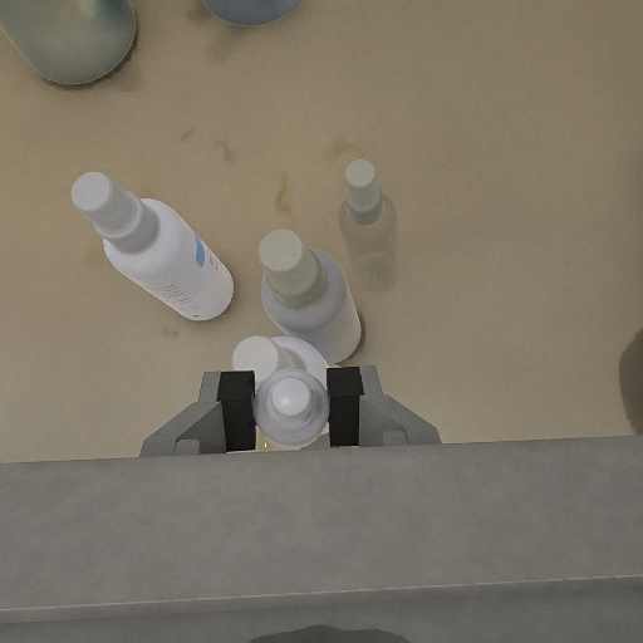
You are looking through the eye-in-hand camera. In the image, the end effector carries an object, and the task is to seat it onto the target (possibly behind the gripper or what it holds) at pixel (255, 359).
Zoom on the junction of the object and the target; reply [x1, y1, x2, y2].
[170, 310, 410, 550]
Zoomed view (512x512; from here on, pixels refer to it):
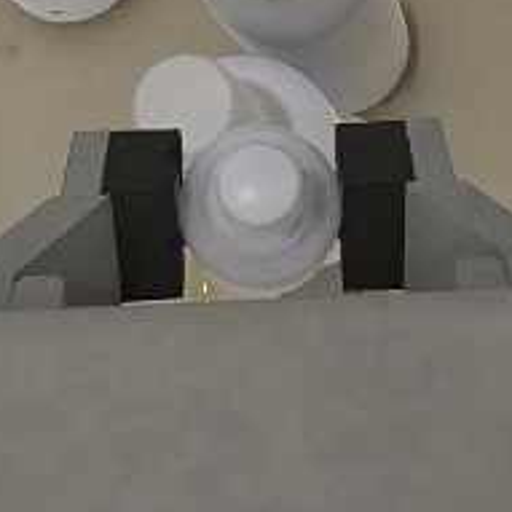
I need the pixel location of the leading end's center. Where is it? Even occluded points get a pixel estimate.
[261, 219]
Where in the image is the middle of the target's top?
[182, 104]
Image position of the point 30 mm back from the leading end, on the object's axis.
[259, 187]
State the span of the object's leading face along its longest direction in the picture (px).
154 px
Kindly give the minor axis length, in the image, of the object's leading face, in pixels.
151 px
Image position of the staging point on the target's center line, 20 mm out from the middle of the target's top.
[149, 79]
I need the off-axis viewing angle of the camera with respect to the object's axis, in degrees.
7°
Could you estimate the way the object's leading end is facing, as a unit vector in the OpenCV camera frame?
[-0.04, 0.27, 0.96]
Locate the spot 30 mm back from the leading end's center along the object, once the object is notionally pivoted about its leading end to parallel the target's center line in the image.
[217, 197]
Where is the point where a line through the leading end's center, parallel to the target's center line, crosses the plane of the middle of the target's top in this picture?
[276, 226]
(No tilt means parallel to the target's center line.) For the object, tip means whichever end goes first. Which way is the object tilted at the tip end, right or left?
Left
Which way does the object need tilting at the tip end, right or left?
Right
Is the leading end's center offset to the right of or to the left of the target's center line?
right
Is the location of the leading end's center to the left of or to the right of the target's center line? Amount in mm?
right, 15 mm
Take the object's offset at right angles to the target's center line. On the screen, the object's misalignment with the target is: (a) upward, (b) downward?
(b) downward
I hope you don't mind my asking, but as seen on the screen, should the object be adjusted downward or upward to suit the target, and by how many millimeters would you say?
Upward, 19 mm
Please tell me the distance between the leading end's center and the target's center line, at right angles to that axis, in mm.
24 mm
